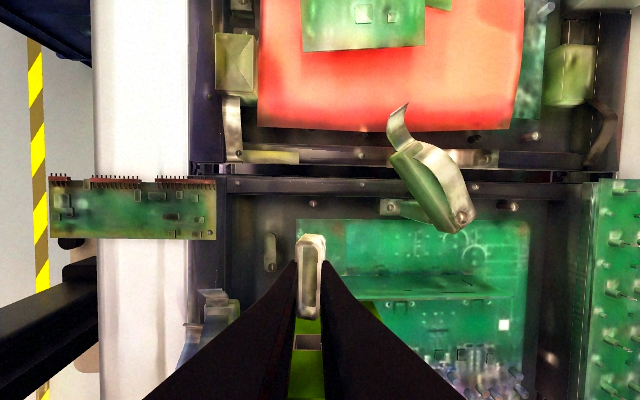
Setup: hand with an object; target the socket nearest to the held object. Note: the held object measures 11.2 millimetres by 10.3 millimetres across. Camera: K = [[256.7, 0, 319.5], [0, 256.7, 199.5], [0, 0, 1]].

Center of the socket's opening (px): [308, 341]
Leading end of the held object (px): [308, 312]
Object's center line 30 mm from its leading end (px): [310, 250]
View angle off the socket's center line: 58 degrees
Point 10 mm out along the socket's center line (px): [309, 321]
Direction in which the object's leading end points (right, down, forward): [-0.04, 0.98, 0.20]
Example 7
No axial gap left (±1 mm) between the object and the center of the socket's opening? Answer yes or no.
No
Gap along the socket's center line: 16.3 mm
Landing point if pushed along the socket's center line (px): [308, 347]
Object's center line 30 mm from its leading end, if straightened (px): [310, 246]
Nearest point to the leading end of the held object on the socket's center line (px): [309, 308]
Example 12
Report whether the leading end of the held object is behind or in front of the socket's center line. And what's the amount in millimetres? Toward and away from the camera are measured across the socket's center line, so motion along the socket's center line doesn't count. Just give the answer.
In front, 4.2 mm
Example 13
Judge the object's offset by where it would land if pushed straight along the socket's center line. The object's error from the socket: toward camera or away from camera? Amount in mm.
Toward camera, 4.2 mm.
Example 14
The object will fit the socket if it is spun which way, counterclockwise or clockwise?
counterclockwise
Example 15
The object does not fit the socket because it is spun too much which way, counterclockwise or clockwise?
clockwise
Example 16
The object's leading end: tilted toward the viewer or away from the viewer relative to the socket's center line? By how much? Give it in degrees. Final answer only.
Away, 9 degrees
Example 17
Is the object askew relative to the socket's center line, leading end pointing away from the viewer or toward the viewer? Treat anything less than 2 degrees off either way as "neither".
Away
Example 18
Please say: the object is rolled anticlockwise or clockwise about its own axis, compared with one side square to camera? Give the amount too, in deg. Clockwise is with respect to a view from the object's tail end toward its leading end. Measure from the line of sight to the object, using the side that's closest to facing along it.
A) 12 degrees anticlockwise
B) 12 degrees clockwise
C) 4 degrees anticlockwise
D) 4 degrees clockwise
B
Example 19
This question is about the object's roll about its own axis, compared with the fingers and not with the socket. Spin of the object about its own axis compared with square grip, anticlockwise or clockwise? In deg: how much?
Clockwise, 13 degrees
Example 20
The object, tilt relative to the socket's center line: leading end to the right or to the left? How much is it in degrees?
Left, 1 degree
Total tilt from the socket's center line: 9 degrees
